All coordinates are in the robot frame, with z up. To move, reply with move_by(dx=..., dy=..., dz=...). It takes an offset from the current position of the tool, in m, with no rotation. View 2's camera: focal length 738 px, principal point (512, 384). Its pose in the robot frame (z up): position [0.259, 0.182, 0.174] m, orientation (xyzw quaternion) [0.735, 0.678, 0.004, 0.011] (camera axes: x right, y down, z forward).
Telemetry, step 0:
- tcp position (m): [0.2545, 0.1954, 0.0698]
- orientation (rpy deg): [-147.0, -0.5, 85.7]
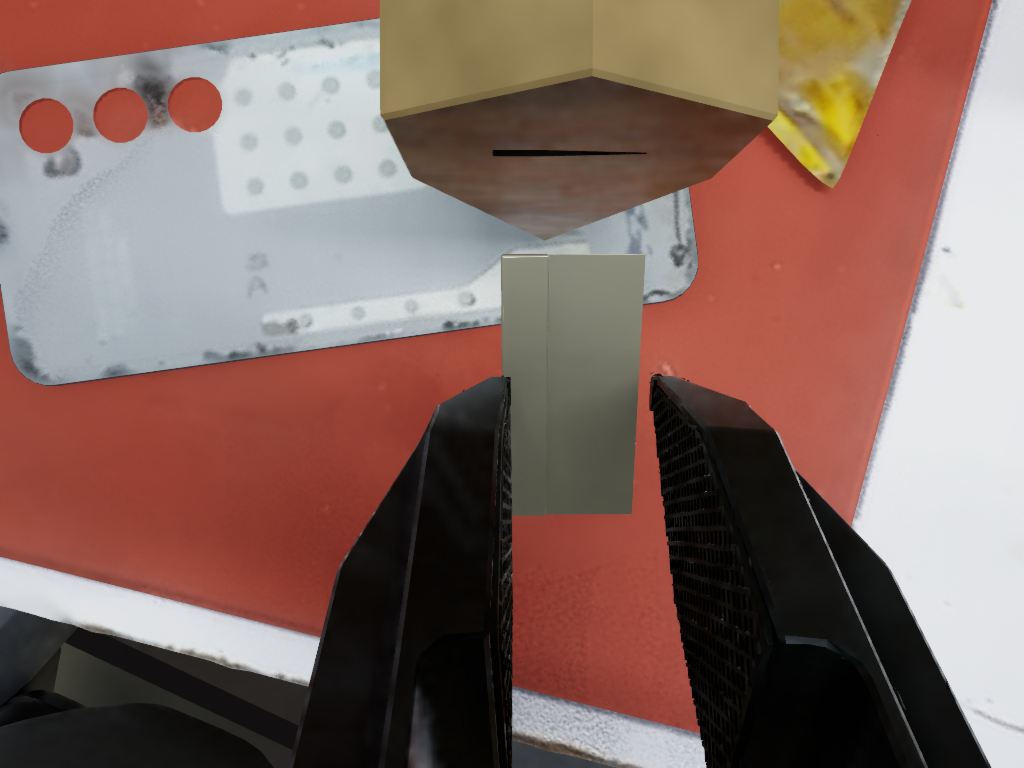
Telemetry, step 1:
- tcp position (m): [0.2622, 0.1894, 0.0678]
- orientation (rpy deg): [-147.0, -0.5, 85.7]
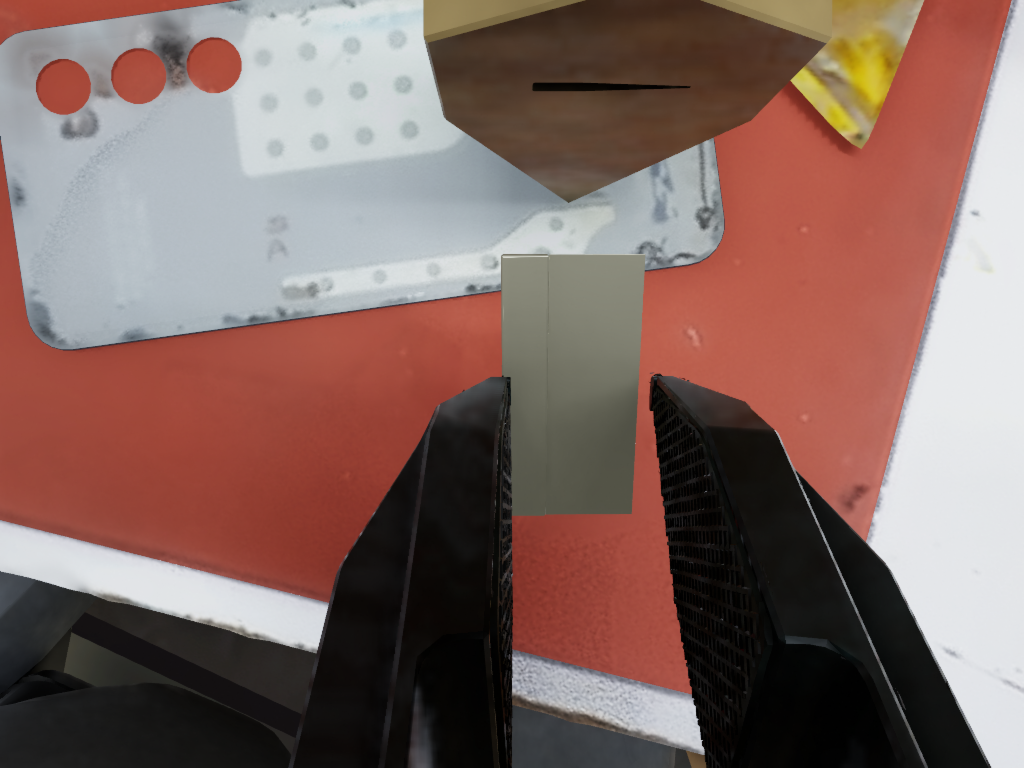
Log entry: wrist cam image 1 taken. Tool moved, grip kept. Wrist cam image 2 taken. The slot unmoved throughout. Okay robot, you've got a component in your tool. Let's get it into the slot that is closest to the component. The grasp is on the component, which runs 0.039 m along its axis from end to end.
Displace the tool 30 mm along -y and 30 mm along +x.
move_by(dx=0.0300, dy=-0.0300, dz=0.0000)
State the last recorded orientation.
[-147.0, -0.5, 85.7]
